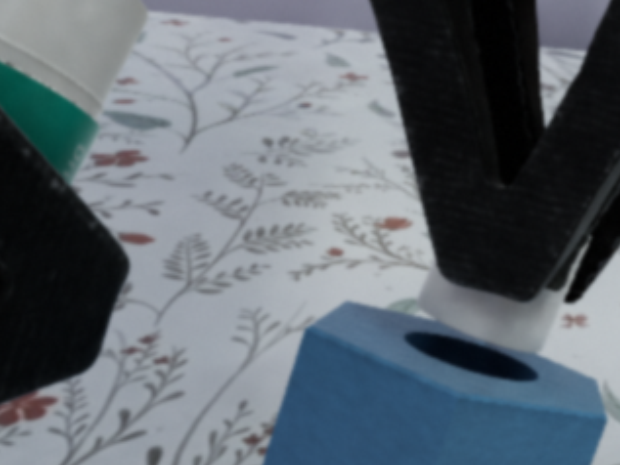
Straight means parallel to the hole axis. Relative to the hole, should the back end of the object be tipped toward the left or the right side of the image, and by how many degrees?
Toward the left side, 3 degrees
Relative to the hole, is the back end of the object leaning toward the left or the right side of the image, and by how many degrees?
Toward the right side, 3 degrees
